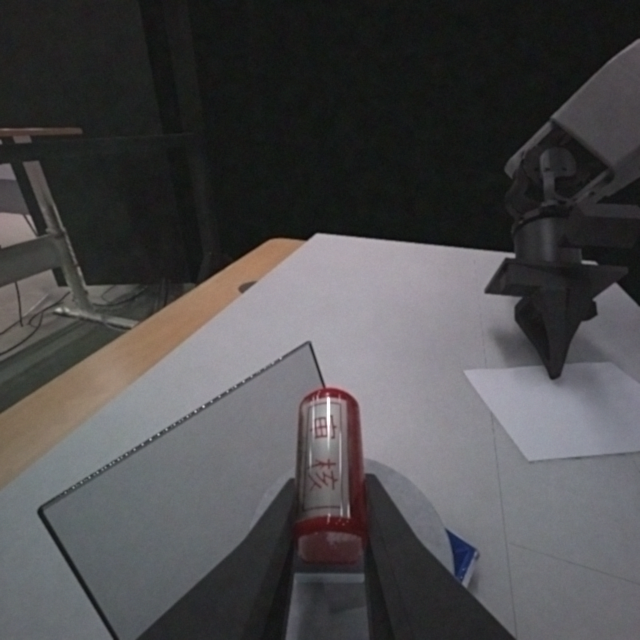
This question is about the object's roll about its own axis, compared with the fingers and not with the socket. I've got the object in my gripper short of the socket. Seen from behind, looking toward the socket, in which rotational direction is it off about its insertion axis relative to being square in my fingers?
Counter-clockwise
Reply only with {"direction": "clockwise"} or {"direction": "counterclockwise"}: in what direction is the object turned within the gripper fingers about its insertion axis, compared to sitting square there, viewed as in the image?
{"direction": "counterclockwise"}
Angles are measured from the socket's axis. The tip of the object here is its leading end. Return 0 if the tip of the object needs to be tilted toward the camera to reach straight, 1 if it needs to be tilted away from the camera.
0
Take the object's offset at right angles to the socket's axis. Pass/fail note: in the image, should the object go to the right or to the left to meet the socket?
To the right
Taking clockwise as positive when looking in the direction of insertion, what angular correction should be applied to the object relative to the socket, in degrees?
-11°
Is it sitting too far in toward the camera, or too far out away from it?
Too far out away from it
